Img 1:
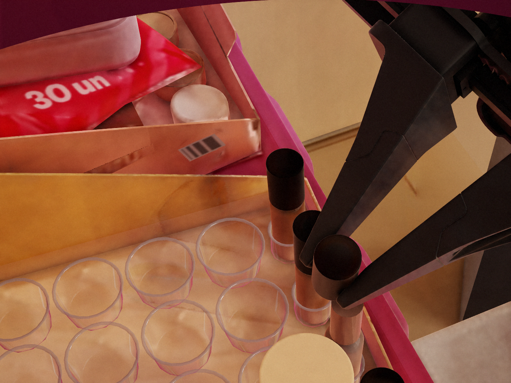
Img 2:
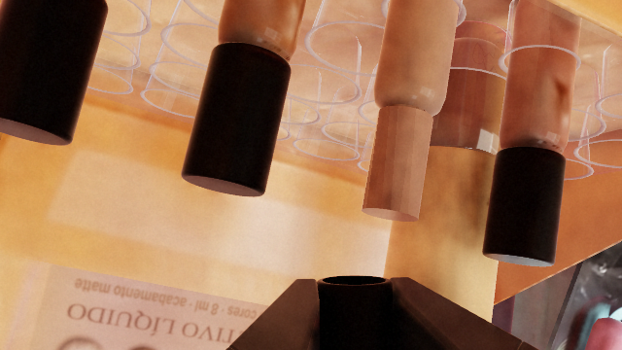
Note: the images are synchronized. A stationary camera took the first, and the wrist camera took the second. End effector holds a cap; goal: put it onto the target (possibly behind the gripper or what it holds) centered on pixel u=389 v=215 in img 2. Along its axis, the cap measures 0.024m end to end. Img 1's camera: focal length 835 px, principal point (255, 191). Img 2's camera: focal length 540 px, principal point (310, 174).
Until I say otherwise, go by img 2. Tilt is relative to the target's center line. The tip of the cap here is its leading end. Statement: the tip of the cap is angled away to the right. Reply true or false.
false
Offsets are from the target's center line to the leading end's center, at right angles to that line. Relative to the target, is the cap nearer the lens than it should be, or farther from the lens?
Farther
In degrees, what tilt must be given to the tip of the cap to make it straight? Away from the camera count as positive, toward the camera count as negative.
+11°
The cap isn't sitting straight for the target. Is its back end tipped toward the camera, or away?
Away
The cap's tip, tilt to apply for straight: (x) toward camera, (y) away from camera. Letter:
y
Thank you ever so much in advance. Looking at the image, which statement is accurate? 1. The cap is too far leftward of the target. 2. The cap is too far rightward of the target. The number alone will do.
1
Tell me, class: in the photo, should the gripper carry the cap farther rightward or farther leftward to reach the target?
It should carry it farther rightward.
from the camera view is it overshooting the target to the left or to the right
to the left
